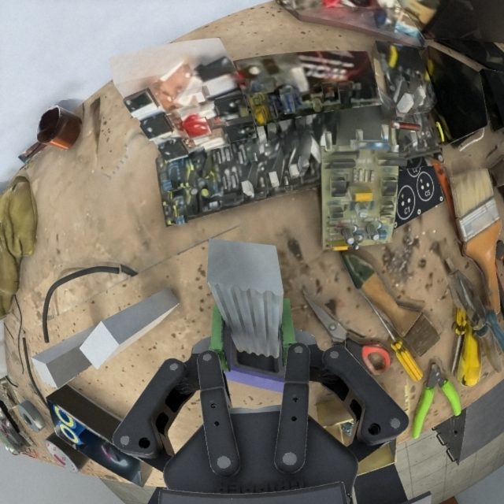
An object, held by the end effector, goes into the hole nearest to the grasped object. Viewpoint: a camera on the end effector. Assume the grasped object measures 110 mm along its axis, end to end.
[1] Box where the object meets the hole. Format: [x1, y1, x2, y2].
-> [130, 190, 400, 460]
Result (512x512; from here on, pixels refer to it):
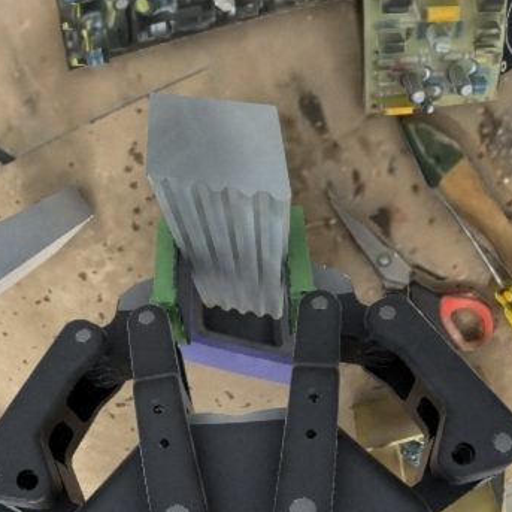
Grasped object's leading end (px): x=239, y=283
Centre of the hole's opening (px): x=240, y=310
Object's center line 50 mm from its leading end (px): x=230, y=239
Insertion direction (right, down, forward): [-0.11, 0.78, 0.61]
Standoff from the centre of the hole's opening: 7.3 mm
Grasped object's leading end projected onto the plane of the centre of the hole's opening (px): x=237, y=291
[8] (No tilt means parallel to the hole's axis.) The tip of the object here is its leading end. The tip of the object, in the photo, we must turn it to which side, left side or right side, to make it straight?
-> left
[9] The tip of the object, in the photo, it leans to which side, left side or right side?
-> right
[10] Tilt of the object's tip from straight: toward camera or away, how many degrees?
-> Away, 15°
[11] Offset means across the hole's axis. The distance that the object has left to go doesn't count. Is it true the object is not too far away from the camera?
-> No
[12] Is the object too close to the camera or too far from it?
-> Too far
